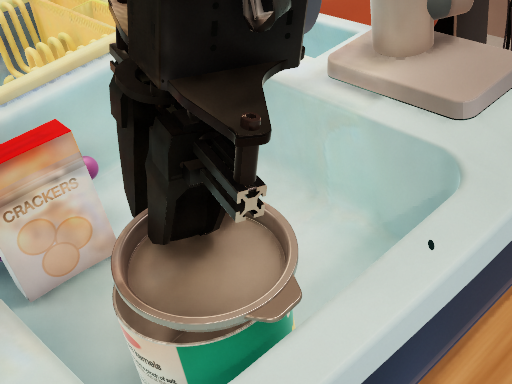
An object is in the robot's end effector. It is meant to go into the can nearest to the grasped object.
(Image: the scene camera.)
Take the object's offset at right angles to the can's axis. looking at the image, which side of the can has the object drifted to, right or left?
right

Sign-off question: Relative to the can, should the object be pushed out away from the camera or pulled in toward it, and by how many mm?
Out away from the camera, 1.0 mm

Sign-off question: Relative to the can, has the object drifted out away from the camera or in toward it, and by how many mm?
In toward the camera, 1.0 mm

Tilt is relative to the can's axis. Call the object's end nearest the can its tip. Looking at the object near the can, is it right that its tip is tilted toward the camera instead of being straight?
No

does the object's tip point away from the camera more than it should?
yes

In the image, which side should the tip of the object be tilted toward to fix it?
Right

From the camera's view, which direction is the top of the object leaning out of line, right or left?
Right

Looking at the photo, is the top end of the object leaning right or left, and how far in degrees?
Right, 5°
